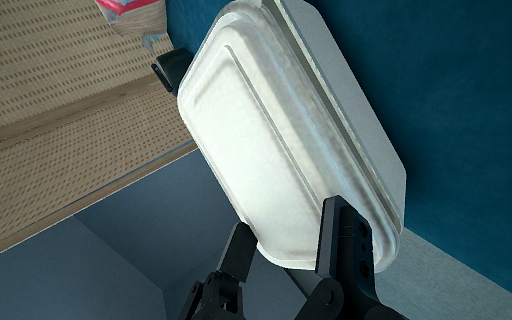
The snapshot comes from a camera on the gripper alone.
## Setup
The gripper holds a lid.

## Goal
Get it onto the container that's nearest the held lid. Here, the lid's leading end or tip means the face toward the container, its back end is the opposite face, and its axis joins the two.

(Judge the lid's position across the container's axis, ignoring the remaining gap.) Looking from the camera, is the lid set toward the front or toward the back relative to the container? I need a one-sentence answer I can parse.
It is set toward the back.
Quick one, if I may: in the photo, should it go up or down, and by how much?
Up, 8 mm
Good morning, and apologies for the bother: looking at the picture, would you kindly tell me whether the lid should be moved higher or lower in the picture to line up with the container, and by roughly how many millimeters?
Higher, by 8 mm
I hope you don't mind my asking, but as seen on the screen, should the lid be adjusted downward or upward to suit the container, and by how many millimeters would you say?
Upward, 8 mm
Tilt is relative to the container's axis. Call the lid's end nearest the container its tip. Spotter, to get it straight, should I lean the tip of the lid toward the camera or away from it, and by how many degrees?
Toward the camera, 27°
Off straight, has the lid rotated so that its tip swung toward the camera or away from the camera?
Away from the camera
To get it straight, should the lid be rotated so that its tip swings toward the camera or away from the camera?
Toward the camera
